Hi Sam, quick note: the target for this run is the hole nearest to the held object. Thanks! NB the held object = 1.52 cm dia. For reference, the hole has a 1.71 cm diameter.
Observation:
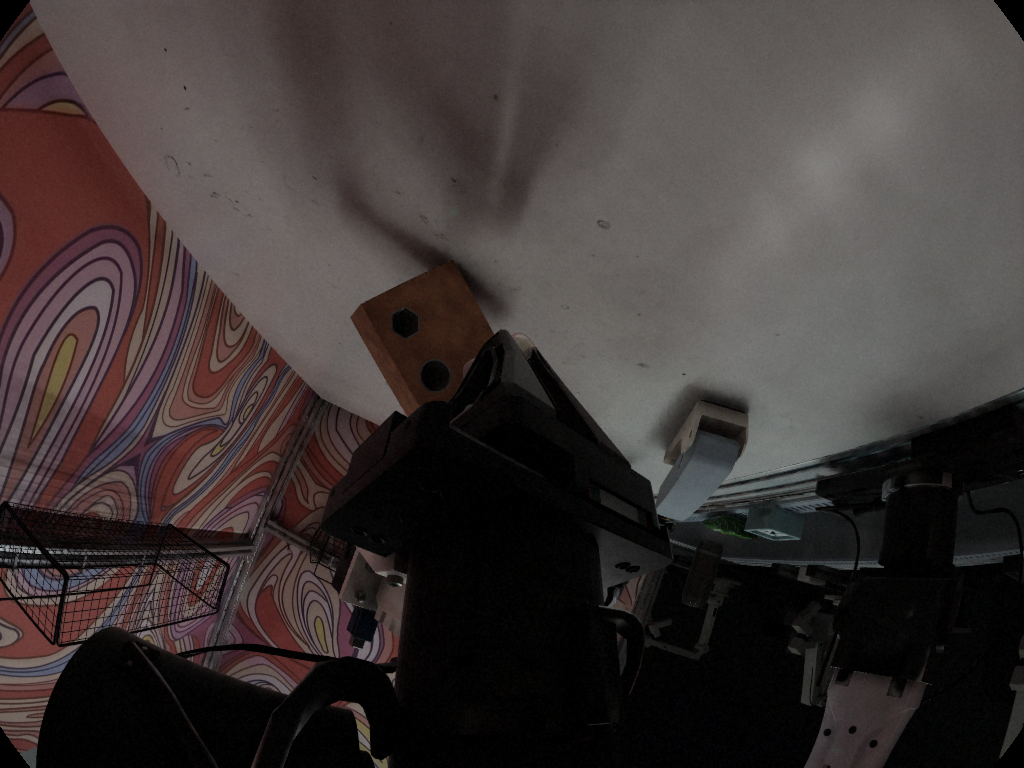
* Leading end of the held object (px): [475, 375]
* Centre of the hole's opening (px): [435, 375]
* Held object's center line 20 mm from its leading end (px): [500, 361]
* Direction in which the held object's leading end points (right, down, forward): [-0.65, 0.31, 0.70]
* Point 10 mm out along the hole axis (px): [442, 373]
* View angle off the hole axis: 23°
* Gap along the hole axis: 31.0 mm
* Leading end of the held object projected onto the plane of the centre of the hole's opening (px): [449, 382]

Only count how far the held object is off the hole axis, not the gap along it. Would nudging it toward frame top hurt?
No

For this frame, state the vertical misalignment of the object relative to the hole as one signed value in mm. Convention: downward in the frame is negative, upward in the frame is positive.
-5.5 mm

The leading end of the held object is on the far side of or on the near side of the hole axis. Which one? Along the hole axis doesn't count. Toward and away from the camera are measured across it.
Far side

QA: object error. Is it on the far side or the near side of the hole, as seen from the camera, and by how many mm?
Far side, 7.2 mm

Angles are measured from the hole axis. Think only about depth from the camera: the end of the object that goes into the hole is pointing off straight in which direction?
Toward the camera

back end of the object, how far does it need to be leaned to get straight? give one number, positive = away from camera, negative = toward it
-13°
